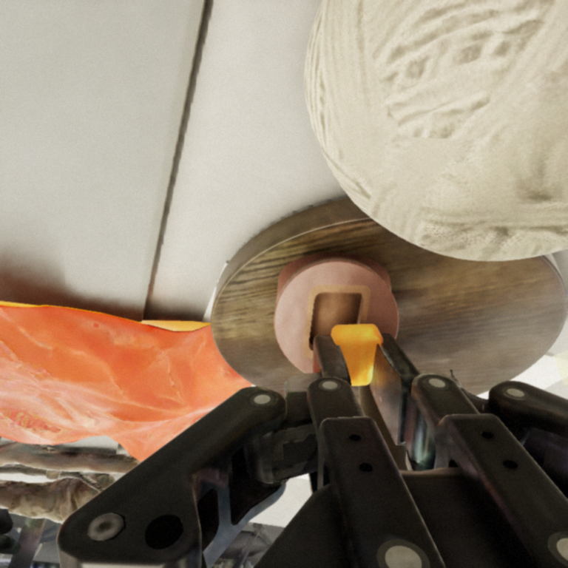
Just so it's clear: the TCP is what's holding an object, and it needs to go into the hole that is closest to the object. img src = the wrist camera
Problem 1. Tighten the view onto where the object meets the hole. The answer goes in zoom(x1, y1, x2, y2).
zoom(260, 270, 410, 420)
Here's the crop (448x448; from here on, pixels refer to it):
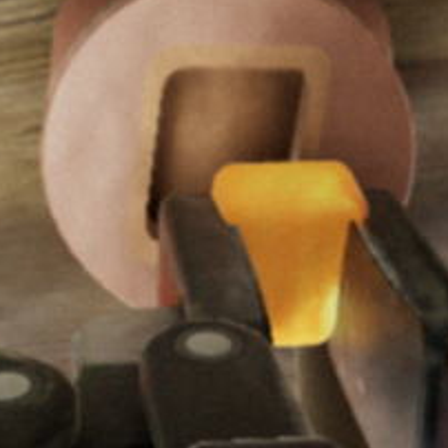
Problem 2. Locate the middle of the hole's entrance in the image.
(226, 156)
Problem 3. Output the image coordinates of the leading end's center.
(268, 225)
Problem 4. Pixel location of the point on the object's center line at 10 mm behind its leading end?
(282, 276)
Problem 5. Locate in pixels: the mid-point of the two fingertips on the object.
(269, 268)
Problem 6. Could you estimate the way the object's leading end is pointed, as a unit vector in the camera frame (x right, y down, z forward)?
[-0.04, -0.48, 0.88]
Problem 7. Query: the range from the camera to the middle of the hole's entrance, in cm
17.6 cm
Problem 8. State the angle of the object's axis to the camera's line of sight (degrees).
37.7 degrees
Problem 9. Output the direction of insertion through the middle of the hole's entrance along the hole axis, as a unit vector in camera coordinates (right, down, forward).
[0.05, -0.19, 0.98]
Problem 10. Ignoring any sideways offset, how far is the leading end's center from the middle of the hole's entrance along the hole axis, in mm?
8.0 mm
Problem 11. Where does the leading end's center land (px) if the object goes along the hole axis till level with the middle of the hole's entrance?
(262, 204)
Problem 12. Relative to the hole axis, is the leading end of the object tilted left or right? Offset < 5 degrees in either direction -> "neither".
neither
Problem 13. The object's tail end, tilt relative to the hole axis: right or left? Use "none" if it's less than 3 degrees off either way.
none
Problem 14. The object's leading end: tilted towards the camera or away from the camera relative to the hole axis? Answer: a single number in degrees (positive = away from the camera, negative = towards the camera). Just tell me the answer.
-18.4
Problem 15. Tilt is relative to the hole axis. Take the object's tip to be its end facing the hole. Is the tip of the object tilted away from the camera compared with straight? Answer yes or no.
no
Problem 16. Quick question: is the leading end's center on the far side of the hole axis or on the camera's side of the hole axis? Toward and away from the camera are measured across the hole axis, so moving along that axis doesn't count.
Far side
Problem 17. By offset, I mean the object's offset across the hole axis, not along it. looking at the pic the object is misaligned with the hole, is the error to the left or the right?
to the right
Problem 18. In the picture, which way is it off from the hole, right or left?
right
